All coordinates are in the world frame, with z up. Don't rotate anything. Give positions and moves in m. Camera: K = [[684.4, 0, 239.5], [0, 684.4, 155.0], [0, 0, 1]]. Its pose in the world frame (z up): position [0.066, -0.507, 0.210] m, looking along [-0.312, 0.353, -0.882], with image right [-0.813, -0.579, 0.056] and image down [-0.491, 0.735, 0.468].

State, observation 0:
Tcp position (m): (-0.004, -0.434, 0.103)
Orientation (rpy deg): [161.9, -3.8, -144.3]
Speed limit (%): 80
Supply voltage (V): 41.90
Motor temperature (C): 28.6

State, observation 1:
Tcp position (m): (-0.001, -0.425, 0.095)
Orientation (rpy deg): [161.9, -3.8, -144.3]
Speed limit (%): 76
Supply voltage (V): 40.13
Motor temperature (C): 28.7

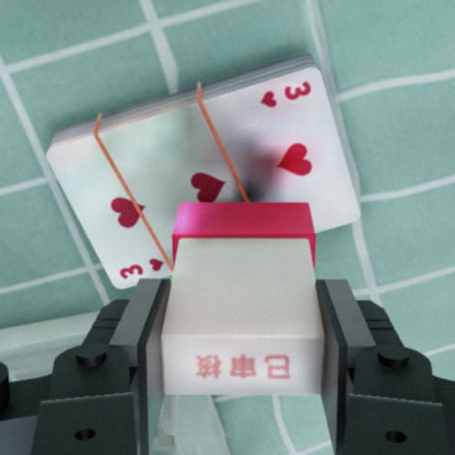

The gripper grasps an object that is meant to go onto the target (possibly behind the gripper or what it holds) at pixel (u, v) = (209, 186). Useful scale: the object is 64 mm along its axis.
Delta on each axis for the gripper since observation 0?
(0.003, 0.009, -0.008)
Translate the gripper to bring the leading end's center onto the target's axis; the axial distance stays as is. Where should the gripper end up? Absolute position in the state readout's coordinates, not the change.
(0.011, -0.424, 0.095)
